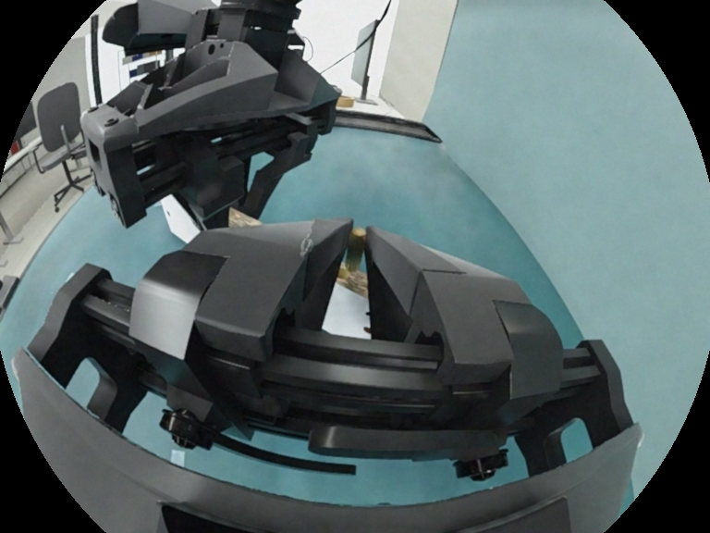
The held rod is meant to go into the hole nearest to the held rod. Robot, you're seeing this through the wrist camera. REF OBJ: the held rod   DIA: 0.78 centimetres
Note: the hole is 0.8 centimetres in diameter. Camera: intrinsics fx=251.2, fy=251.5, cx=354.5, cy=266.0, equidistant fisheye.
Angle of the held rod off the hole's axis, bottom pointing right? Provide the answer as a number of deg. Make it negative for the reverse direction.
1
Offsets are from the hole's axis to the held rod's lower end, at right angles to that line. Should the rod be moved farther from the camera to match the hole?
Yes
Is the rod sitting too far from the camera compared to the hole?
No
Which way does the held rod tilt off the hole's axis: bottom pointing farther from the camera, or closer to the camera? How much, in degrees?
Farther, 1°
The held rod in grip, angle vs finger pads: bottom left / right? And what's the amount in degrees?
0°
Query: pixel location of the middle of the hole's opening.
[341, 273]
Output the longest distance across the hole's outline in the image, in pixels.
15 px
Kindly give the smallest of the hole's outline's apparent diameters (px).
11 px
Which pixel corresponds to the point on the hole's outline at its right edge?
[349, 274]
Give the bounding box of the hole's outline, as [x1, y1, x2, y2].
[334, 267, 349, 279]
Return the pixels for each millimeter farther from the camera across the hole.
1.4
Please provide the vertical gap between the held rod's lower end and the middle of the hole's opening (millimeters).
6.9 mm
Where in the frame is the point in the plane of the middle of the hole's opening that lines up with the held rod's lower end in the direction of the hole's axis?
[349, 277]
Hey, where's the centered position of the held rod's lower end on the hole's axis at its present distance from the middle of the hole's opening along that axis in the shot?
[343, 264]
